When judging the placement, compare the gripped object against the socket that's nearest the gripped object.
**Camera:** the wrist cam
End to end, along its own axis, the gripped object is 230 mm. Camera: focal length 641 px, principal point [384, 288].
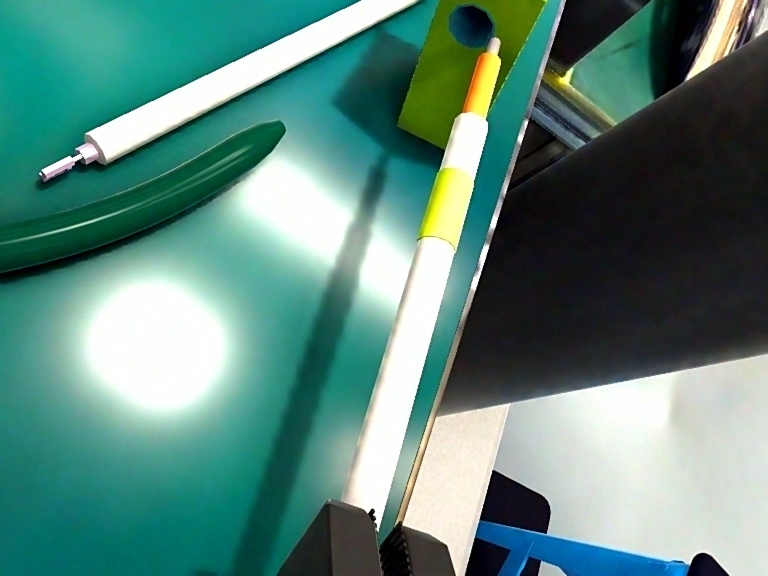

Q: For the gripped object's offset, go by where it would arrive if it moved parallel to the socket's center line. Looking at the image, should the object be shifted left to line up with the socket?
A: Yes

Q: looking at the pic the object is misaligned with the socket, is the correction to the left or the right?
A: to the left

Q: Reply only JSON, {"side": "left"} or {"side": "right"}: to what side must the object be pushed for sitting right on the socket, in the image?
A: {"side": "left"}

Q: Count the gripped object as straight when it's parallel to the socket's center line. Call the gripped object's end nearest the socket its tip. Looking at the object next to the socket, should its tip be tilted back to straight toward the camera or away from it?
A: Its tip should be tilted back away from the camera.

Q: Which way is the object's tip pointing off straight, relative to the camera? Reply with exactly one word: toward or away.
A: toward

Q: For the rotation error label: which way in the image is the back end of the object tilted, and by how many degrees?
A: Right, 8.8°
